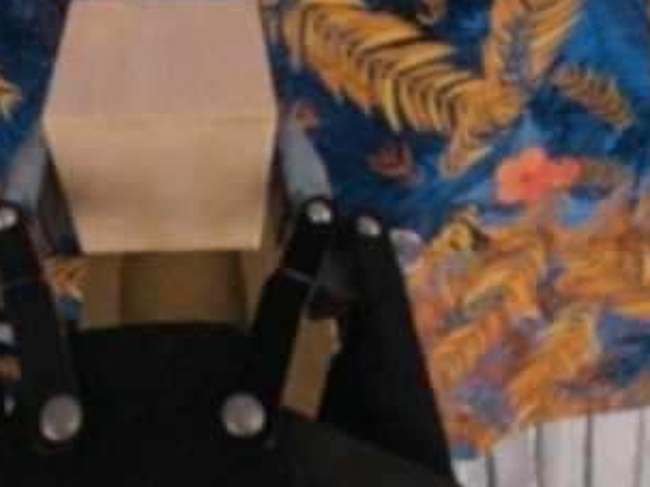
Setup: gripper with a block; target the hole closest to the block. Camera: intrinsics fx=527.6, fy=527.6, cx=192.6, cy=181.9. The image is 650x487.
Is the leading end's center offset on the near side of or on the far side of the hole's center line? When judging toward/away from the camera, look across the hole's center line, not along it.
far side
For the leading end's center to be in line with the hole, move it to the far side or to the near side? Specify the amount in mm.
near side, 5.7 mm
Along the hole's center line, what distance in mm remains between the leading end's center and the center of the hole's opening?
69.6 mm
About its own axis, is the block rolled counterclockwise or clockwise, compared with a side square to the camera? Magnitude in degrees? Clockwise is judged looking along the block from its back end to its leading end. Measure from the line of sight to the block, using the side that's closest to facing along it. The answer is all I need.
clockwise, 4°
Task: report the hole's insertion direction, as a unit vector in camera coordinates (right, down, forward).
[0.01, 0.65, 0.76]
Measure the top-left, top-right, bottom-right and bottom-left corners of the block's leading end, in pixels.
[99, 132], [245, 129], [259, 249], [82, 253]
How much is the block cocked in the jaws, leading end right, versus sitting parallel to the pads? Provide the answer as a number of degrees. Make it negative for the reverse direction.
+1
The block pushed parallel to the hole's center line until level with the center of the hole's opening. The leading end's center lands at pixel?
[177, 280]
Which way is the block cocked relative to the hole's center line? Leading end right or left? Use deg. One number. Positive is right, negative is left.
0
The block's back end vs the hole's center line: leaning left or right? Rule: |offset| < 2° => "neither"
neither
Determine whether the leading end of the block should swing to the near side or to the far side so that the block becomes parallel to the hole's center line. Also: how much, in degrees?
0°
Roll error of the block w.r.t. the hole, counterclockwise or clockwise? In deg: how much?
clockwise, 2°
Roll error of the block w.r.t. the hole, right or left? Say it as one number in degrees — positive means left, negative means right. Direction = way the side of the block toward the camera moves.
+2
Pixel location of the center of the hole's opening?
[182, 290]
